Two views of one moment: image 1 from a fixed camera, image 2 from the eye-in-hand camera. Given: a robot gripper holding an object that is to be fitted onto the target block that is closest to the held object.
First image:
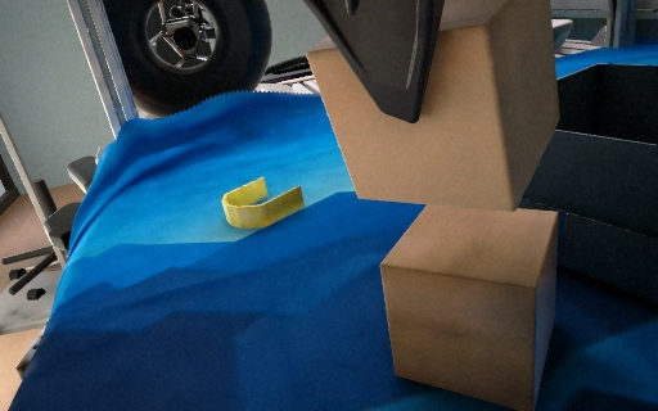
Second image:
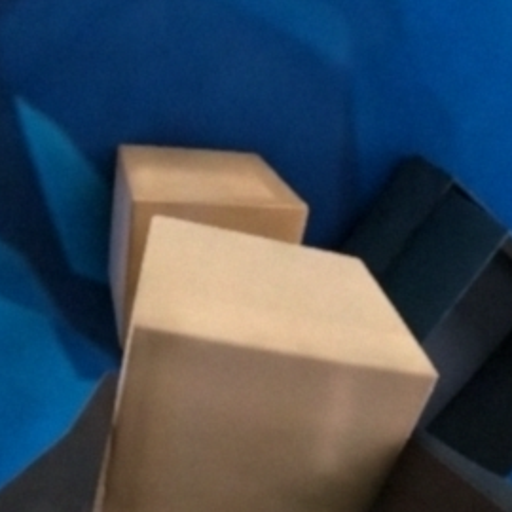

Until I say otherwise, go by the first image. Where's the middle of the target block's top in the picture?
(472, 236)
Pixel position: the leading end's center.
(458, 159)
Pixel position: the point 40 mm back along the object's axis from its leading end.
(437, 61)
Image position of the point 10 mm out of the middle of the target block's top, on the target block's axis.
(471, 215)
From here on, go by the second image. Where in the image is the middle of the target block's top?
(212, 281)
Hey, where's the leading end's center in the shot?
(233, 331)
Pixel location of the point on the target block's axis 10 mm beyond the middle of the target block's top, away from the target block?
(219, 296)
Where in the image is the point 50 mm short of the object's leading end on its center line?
(250, 444)
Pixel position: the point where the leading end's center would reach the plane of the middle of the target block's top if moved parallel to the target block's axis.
(207, 272)
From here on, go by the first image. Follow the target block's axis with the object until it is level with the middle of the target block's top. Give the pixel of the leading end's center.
(462, 238)
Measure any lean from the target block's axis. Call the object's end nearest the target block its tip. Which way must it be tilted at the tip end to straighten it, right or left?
left
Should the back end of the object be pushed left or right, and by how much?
Right, 7.5°
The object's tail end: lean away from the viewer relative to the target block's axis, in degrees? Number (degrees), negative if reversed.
-9.9
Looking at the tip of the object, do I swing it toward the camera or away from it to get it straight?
Toward
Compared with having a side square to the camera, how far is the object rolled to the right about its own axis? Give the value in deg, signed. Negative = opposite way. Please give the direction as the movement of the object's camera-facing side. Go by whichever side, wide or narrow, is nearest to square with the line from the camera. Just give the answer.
-27.0
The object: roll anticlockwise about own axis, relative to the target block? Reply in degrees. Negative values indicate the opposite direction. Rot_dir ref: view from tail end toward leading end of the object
-5.9
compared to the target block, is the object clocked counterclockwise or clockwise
clockwise
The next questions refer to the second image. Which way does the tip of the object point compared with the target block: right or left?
Right
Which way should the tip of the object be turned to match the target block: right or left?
Left
